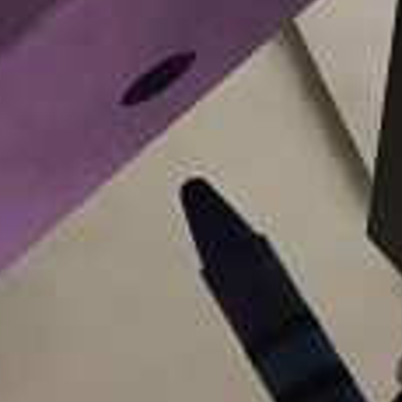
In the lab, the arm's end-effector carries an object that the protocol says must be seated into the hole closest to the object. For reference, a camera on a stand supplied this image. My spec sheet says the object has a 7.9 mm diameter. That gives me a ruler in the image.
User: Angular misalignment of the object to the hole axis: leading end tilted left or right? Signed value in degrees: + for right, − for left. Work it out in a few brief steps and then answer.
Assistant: Leading end at (188, 180)
20 mm back along its center line: (287, 346)
If it were straight, that would be at (299, 340)
The difference has a component of 13.3 px left
At about 10.06 px/mm, that's 13.3 / 10.06 = 1.3 mm
Its tail end leans asin(1.3 / 20) = 4° that way, so its leading end points right
Answer: 4
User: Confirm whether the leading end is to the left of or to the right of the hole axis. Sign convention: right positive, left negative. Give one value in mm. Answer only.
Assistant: -3.3
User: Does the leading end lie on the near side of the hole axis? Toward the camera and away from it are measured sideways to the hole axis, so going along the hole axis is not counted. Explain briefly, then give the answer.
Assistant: Leading end at (188, 180), hole at (158, 79)
Gap along the axis ≈ 8.3 mm
Pushed straight in, it lands at (143, 115)
Its miss has a component of 21.9 px to the far side
Scale that way ≈ 2.62 px/mm
Offset = 21.9 / 2.62 = 8.4 mm
Answer: No
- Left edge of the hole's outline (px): (120, 105)
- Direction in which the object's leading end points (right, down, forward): [-0.50, -0.81, 0.31]
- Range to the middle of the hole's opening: 33.7 cm
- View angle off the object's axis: 73°
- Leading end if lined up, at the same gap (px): (204, 145)
